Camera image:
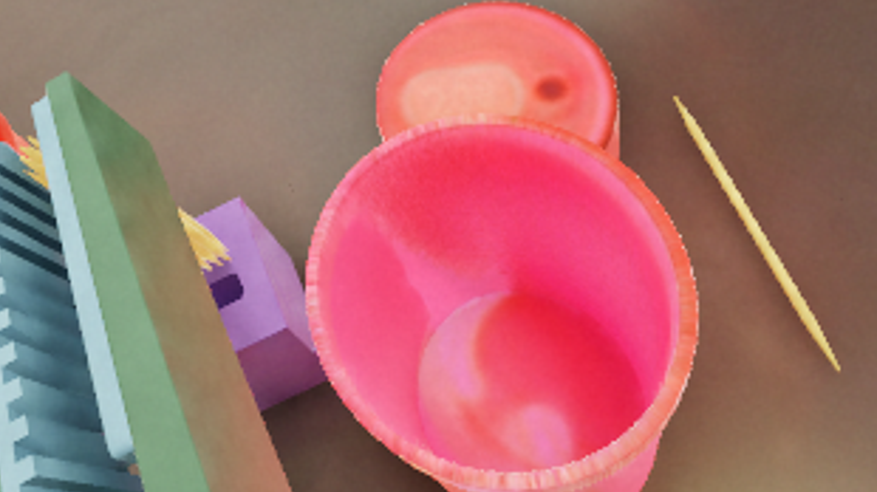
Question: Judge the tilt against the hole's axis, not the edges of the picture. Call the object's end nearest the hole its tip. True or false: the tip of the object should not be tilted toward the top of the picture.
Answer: True
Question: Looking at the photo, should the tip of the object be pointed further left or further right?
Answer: It should be pointed further left.
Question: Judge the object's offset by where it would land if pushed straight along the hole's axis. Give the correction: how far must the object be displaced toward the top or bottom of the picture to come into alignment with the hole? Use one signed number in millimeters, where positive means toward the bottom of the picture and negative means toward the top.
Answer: +5 mm
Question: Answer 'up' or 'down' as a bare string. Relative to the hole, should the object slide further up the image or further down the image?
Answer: down
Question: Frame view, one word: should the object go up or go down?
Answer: down
